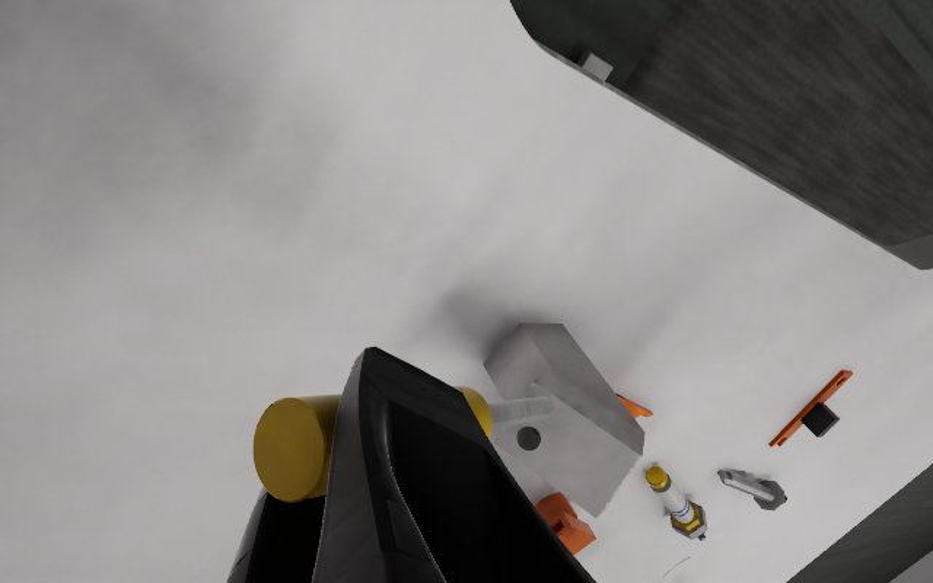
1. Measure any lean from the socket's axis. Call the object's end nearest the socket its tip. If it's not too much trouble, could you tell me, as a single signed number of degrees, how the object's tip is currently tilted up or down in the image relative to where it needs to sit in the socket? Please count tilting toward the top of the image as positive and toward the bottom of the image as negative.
-5°

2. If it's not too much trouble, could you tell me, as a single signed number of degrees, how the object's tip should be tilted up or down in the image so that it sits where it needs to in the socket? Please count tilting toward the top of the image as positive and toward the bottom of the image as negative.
+5°

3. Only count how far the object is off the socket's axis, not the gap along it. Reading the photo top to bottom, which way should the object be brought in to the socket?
Toward the bottom

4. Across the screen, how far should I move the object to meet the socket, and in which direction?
9.3 mm to the left

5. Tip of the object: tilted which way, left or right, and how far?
13° to the right

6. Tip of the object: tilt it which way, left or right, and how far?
13° to the left

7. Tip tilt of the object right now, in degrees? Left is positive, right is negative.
-13°
